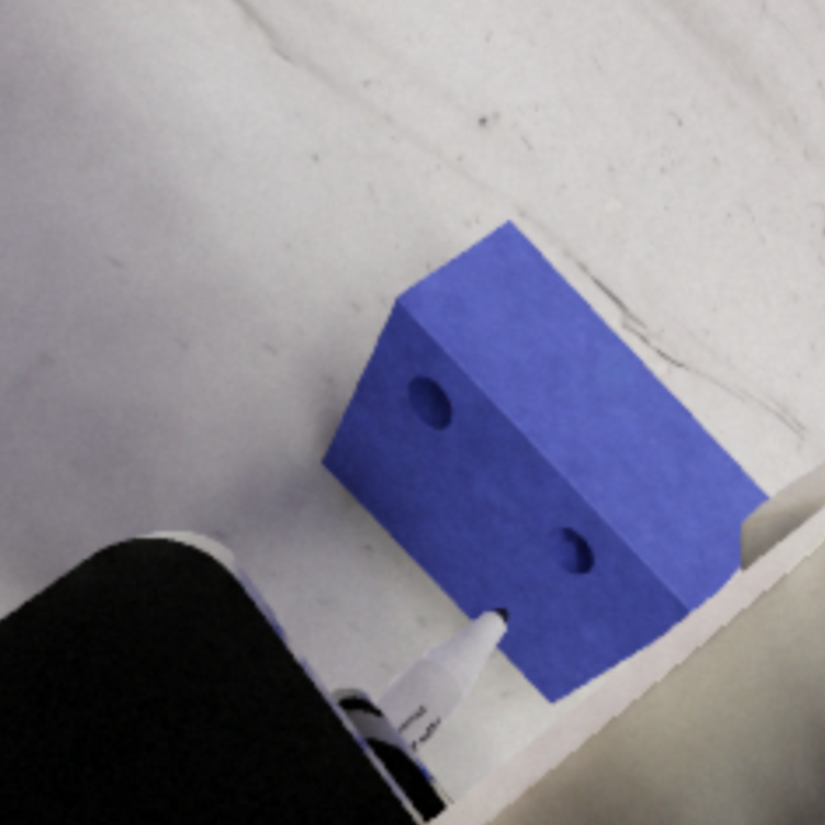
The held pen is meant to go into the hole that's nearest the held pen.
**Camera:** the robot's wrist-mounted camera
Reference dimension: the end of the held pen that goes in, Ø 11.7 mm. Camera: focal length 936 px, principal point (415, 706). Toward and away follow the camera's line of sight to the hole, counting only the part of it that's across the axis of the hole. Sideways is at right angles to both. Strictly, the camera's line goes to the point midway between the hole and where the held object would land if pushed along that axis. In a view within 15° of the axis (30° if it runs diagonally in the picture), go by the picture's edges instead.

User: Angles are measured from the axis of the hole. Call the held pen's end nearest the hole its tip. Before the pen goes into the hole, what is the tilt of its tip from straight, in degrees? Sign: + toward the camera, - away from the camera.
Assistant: -7°
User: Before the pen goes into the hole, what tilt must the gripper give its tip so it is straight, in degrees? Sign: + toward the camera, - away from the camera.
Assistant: +7°
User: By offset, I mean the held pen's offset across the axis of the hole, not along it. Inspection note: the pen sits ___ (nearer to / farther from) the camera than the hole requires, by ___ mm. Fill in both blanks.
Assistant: Farther from, 2.1 mm
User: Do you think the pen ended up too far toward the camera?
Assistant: No
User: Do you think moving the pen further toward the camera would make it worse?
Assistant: No
